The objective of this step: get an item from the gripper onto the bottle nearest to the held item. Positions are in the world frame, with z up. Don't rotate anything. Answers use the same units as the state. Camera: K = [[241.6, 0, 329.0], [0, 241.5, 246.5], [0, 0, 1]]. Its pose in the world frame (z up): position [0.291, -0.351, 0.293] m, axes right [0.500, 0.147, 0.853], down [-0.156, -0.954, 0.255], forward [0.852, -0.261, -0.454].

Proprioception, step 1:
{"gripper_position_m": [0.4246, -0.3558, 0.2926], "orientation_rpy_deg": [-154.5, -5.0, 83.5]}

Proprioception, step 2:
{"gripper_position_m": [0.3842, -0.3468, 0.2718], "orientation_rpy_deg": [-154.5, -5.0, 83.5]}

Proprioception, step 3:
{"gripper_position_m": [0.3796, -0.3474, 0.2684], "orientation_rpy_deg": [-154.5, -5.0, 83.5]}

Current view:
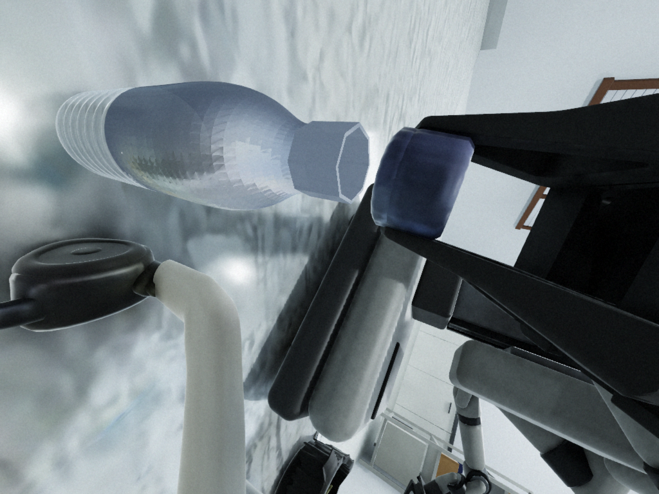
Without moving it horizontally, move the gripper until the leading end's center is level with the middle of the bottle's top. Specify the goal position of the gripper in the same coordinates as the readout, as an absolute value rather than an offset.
[0.3796, -0.3474, 0.2559]

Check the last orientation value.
[-154.5, -5.0, 83.5]

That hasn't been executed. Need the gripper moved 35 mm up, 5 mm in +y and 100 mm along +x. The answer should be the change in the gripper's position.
[0.1000, 0.0050, 0.0350]
